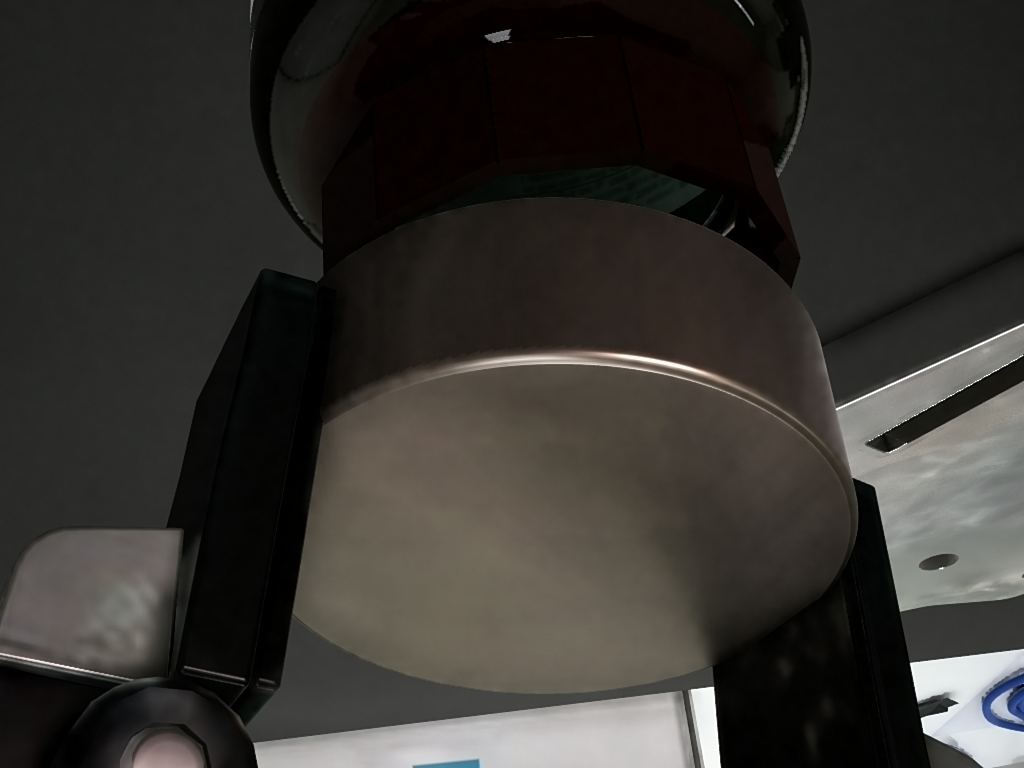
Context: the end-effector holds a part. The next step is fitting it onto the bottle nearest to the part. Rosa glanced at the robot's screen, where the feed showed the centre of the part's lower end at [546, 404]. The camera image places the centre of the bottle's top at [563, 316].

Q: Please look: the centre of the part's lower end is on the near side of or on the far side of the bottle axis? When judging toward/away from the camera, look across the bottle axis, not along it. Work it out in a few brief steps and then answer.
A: Leading end at [546, 404], bottle at [563, 316]
Gap along the axis ≈ 8.7 mm
Pushed straight on, it lands at [537, 334]
Its miss has a component of 13.9 px to the far side
Scale that way ≈ 5.61 px/mm
Offset = 13.9 / 5.61 = 2.5 mm
=> far side
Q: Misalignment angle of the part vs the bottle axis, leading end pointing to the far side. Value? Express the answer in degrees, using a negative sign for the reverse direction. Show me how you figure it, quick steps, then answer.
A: If it were straight, the part would be seen about 58° from end-on
It's seen about 50° from end-on
Its back end leans 58 - 50 = 8° to the near side, so its leading end points to the far side
=> +8
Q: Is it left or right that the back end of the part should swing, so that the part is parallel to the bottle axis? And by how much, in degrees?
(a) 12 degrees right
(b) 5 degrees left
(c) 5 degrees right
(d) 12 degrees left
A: c
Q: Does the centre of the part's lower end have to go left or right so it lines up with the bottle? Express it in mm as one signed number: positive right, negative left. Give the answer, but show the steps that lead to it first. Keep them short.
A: Leading end at [546, 404], bottle at [563, 316]
Gap along the axis ≈ 8.7 mm
Pushed straight on, it lands at [537, 334]
Its miss has a component of 28.4 px left
Scale that way ≈ 9.72 px/mm
Offset = 28.4 / 9.72 = 2.9 mm
=> +2.9
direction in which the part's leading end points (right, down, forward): [0.00, -0.76, 0.65]
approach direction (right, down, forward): [-0.10, -0.84, 0.54]
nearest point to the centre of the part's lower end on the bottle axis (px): [574, 387]
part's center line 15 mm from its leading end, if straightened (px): [565, 540]
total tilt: 10 degrees
